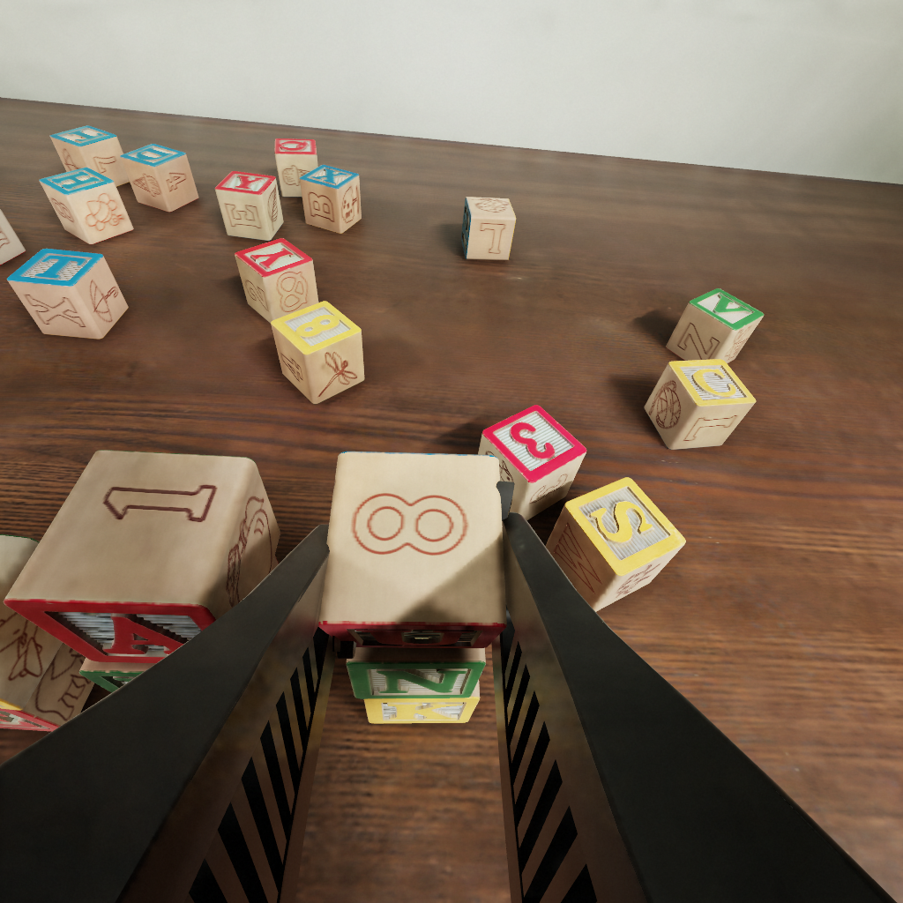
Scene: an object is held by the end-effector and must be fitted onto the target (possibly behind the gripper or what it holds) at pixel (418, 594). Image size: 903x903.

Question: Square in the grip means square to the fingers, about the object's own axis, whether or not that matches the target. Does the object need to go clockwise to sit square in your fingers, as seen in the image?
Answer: No
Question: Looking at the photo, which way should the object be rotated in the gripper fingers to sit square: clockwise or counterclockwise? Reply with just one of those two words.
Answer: counterclockwise
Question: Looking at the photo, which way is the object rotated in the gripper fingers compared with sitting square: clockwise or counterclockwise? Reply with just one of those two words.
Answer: clockwise
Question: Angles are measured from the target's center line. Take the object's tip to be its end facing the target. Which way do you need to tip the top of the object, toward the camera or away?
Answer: away
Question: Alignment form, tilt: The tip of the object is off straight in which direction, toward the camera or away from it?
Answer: The tip is off straight by 12° away from the camera.
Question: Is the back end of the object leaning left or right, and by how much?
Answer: Left, 2°
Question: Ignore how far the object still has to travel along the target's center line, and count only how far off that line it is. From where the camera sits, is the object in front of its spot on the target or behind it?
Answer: behind
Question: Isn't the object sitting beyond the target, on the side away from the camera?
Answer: Yes
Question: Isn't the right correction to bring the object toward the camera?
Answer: Yes
